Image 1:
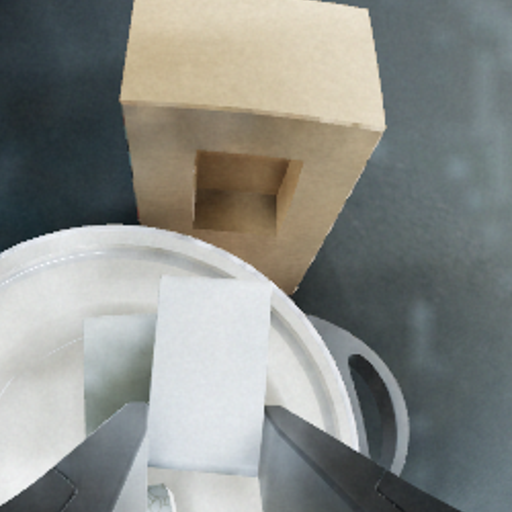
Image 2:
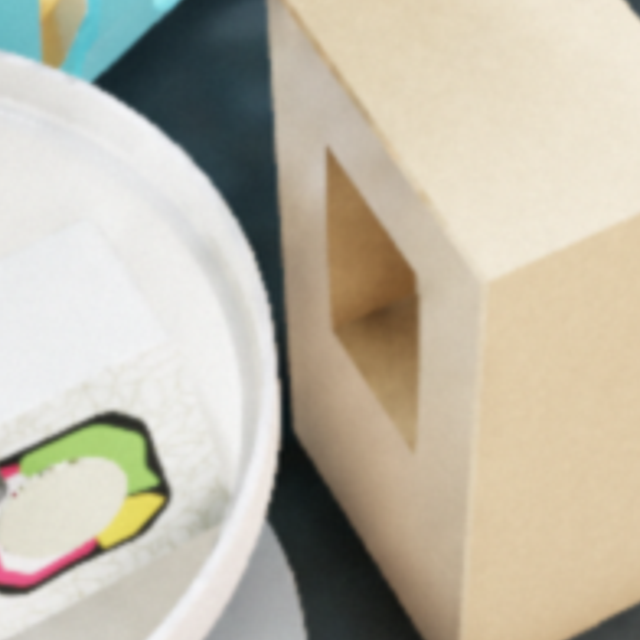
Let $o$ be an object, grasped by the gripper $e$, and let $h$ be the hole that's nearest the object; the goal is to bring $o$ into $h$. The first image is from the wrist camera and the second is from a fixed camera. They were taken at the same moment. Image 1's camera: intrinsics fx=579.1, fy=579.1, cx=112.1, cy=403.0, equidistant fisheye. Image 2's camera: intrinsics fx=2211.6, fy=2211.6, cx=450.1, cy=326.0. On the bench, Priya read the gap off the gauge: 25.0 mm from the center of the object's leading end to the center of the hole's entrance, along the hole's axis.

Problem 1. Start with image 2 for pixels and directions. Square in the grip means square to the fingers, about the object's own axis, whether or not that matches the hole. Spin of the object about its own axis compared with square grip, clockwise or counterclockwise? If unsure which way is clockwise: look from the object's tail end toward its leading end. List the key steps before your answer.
Across its leading end, its midline runs from (131, 309) to (208, 429)
Square in the fingers, that would run from (128, 301) to (210, 436)
So it's rolled about 9° counterclockwise
Answer: Counterclockwise

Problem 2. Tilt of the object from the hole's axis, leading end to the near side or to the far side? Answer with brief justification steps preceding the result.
If it were straight, the object would be seen about 79° from end-on
It's seen about 84° from end-on
Its tail end leans 84 - 79 = 5° to the far side, so its leading end points to the near side
Answer: Near side

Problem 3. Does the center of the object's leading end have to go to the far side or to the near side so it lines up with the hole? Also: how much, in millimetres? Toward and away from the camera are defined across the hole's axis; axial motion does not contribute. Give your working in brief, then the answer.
Image 2: leading end at (169, 367), hole at (372, 306)
Image 1: leading end at (219, 297), hole at (241, 198)
Let g be the gap along the axis, d the offset away from image 2's camera, and s the offset downward in image 2
s ≈ -3.1 mm
In image 2 it looks 24.6 mm out along the axis: 0.96 g + 0.28 d = 24.6
In image 1 it looks -3.8 mm across the axis (right is positive): -0.6 d + 0.8 s = -3.8
Solving: g = 25.0 mm, d = 2.2 mm
Answer: 2.2 mm to the near side

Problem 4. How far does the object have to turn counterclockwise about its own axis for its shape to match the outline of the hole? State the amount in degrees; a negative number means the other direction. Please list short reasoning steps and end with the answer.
Across its leading end, its midline runs from (131, 309) to (208, 429)
Matched to the hole, that would run from (129, 304) to (209, 434)
So it's rolled about 6° counterclockwise
Answer: -6

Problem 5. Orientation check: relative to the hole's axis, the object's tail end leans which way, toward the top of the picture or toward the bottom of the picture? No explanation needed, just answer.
Down

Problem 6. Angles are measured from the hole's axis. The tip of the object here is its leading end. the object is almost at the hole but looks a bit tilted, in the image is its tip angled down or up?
its tip is angled up.

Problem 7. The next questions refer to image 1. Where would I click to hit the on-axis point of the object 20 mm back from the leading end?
(212, 389)

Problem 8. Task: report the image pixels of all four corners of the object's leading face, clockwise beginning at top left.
(160, 272), (272, 278), (264, 317), (180, 311)

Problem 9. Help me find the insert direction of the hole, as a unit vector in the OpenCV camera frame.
[0.11, -0.98, 0.13]

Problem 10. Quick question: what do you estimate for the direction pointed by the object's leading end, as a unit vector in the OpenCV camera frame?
[0.09, -1.00, 0.03]

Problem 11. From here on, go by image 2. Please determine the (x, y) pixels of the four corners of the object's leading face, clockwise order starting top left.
(95, 212), (174, 335), (238, 513), (164, 395)

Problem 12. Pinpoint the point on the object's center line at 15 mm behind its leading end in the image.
(53, 428)

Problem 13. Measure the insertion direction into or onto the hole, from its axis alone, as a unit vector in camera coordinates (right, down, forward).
[0.87, -0.40, 0.30]

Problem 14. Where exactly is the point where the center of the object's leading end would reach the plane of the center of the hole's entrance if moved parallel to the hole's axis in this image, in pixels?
(357, 284)

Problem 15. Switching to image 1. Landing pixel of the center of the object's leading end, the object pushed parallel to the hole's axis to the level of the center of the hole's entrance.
(225, 197)

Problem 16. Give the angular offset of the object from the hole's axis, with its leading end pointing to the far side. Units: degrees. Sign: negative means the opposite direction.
-6

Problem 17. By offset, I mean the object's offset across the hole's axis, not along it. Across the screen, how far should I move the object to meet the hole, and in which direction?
3.8 mm to the right

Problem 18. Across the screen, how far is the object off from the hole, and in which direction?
3.8 mm to the left
